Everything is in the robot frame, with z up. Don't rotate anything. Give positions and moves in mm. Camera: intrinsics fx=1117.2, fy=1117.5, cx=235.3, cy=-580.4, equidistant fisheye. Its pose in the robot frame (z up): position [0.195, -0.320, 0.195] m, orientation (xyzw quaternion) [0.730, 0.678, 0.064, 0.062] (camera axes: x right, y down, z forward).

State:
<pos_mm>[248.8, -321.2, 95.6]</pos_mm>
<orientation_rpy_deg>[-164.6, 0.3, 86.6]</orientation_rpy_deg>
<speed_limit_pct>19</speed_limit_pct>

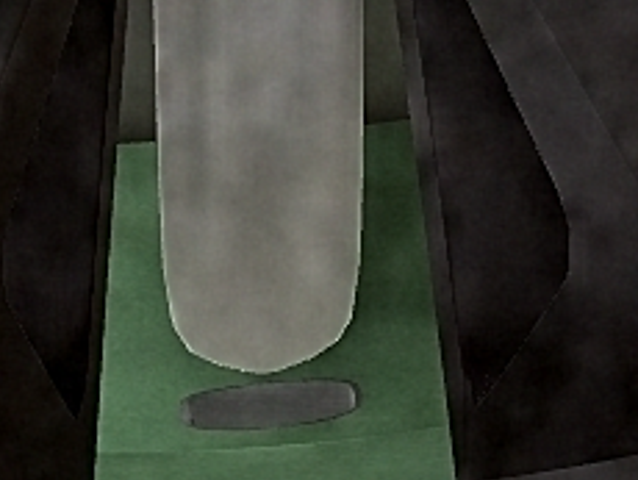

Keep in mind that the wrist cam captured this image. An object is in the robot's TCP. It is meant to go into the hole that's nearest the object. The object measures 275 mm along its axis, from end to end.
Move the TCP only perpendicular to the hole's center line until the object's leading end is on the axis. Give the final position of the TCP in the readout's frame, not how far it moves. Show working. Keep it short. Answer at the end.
Now at [248.8, -321.2, 95.6]
Move by [0.0, 0.2, -0.2]
x: 248.8 + 0.0 = 248.8
y: -321.2 + 0.2 = -321.0
z: 95.6 - 0.2 = 95.4
Answer: [248.8, -321.0, 95.4]

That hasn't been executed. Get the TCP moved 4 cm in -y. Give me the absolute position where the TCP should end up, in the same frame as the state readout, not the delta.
[248.8, -361.2, 95.6]
